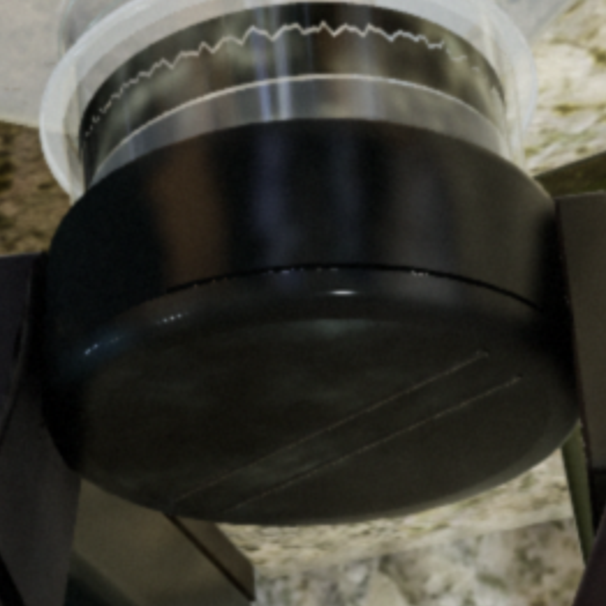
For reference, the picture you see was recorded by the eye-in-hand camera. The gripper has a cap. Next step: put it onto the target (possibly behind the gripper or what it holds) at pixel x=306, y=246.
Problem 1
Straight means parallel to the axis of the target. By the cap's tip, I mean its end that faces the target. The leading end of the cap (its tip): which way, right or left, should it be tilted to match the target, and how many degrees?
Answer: Left, 3.5°

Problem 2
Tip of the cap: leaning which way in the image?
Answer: Right
